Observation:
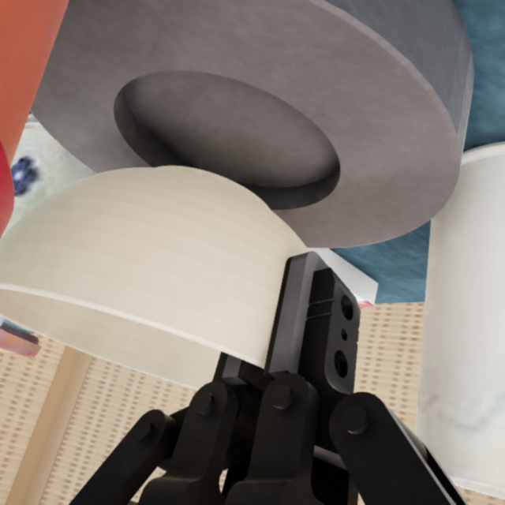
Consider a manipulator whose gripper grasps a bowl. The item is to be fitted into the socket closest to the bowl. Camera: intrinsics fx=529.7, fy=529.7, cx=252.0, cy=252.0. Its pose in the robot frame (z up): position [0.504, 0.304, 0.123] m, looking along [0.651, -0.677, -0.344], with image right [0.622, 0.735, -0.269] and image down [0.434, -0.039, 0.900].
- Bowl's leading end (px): [208, 204]
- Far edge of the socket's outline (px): [210, 197]
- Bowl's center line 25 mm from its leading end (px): [186, 266]
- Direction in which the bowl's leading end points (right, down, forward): [0.28, -0.89, 0.35]
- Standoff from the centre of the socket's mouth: 0.0134 m
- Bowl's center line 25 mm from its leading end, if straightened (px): [187, 266]
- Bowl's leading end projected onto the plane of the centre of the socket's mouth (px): [218, 173]
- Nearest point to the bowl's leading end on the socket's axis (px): [214, 185]
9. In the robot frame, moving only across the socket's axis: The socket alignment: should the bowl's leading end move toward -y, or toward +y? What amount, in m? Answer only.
0.0134 m +y
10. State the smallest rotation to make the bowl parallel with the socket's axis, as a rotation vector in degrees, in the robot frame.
[0, 1, 0]
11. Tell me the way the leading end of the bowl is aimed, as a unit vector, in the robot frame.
[0.02, 0.00, -1.00]
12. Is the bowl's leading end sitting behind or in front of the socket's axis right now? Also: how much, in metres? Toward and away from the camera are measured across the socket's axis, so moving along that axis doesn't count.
0.0169 m behind
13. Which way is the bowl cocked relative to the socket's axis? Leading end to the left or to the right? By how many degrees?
1 degree right
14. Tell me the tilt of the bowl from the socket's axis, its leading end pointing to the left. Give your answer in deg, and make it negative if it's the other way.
-1
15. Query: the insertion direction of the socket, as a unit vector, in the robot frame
[0.00, 0.00, -1.00]
